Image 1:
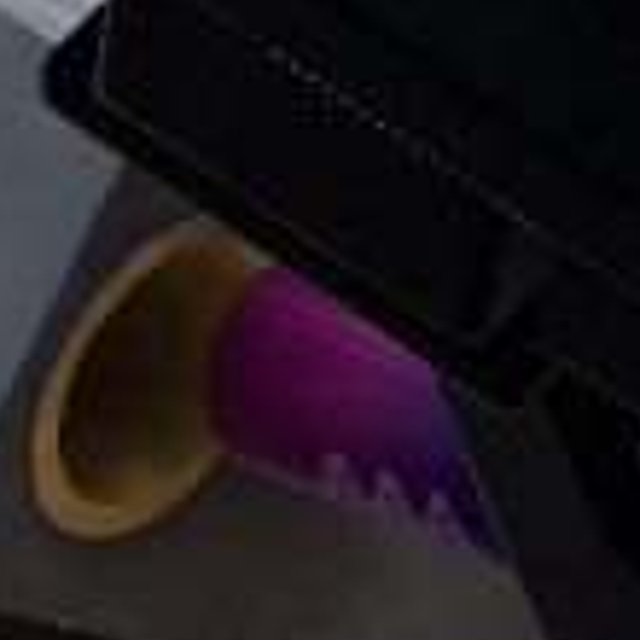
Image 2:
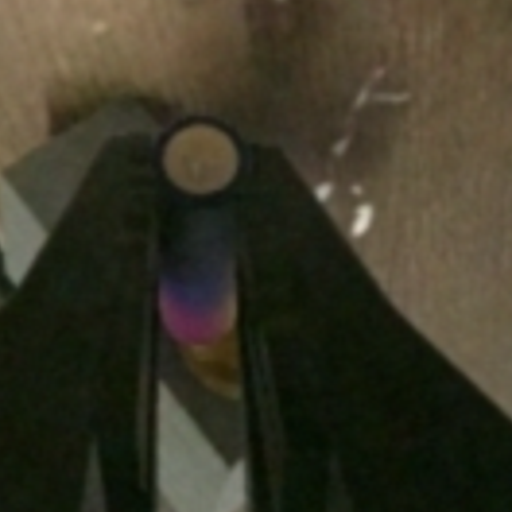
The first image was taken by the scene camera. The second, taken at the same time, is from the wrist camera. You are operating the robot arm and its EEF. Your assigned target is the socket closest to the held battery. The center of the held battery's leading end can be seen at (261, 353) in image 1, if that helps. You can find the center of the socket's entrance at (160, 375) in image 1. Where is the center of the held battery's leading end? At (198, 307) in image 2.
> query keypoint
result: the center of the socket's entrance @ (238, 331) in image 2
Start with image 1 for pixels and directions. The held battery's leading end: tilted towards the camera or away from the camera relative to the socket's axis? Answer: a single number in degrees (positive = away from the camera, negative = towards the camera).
3
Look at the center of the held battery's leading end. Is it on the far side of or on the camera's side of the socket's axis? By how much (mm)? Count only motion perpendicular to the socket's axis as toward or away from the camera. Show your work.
Image 1: leading end at (261, 353), socket at (160, 375)
Image 2: leading end at (198, 307), socket at (238, 331)
Let g be the gap along the axis, d the offset away from image 1's camera, and s the offset downward in image 1
s ≈ -3.4 mm
In image 1 it looks 3.5 mm out along the axis: 0.84 g + 0.54 d = 3.5
In image 2 it looks -6.0 mm across the axis (right is positive): -0.79 d + 0.62 s = -6.0
Solving: g = 1.0 mm, d = 4.9 mm
Final answer: far side, 4.9 mm
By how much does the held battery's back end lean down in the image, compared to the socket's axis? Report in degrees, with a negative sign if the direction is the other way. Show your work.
Leading end at (261, 353)
10 mm back along its center line: (427, 418)
If it were straight, that would be at (417, 448)
The difference has a component of 30.7 px up in the image
At about 21.58 px/mm, that's 30.7 / 21.58 = 1.4 mm
Its back end leans asin(1.4 / 10) = 8° that way, so its leading end points down in the image
Final answer: -8
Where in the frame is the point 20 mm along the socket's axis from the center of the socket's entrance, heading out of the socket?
(473, 568)
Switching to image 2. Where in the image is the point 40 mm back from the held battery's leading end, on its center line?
(200, 174)
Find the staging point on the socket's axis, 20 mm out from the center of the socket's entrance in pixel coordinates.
(260, 258)
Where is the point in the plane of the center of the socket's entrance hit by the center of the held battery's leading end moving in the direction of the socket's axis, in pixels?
(197, 310)
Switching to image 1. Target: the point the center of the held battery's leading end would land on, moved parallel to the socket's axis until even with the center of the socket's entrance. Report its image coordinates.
(247, 344)
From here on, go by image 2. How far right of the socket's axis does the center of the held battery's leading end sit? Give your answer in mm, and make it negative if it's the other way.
-6.0
